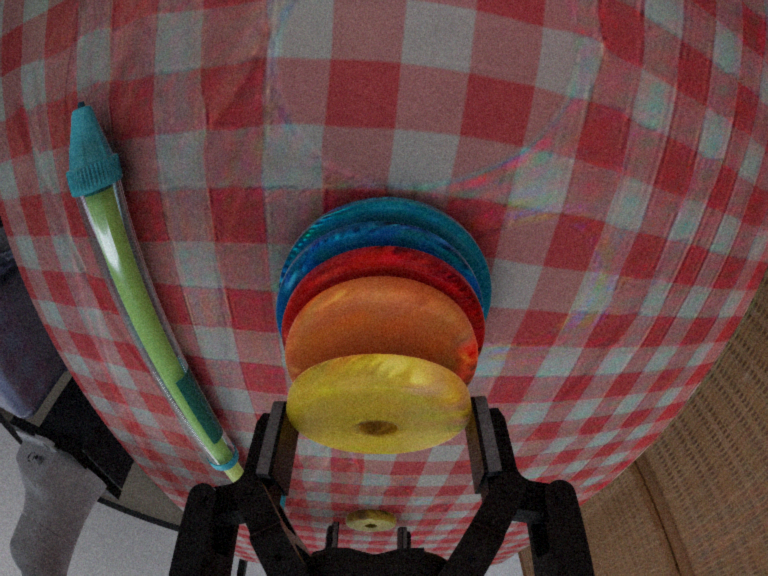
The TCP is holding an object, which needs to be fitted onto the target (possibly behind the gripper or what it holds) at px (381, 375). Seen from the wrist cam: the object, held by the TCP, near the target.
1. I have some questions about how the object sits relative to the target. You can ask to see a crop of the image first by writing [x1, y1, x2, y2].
[210, 160, 540, 490]
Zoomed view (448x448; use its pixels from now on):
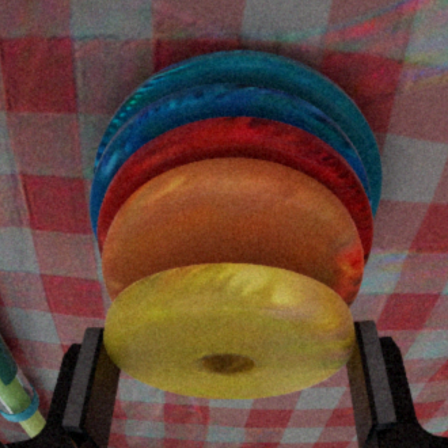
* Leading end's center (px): (229, 324)
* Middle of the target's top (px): (233, 292)
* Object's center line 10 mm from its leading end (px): (229, 353)
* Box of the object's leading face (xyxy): [112, 259, 346, 367]
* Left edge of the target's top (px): (106, 290)
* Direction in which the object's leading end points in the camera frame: [0.00, -0.70, 0.71]
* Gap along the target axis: 8.8 mm
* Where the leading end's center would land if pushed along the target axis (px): (229, 304)
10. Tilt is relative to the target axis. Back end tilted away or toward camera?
away
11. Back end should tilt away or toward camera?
toward
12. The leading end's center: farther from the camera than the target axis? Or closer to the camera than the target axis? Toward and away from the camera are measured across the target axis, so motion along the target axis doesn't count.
Farther
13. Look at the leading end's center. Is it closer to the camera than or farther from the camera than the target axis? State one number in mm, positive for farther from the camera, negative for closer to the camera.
+6.0
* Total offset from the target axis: 6.1 mm
